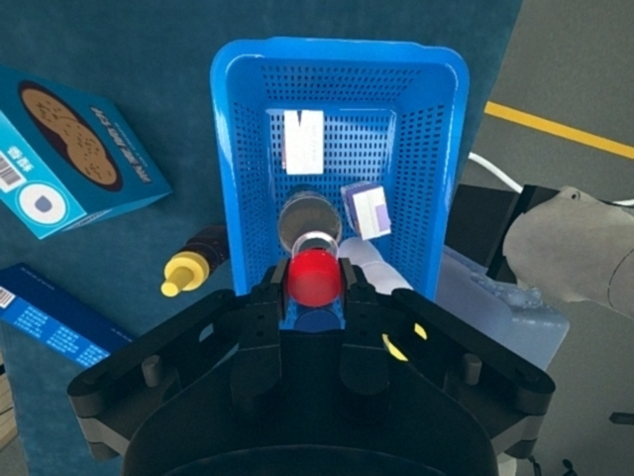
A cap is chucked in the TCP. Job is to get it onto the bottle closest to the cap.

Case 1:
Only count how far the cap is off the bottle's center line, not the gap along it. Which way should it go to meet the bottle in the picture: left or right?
Right
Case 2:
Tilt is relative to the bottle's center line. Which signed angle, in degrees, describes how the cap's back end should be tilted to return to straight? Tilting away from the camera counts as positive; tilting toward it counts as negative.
-14°
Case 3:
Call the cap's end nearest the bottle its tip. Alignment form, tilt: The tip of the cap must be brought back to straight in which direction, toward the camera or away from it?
The tip must be brought back 14° away from the camera.
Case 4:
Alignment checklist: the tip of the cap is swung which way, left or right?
right
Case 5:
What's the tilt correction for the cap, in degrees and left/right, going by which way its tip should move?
7° left
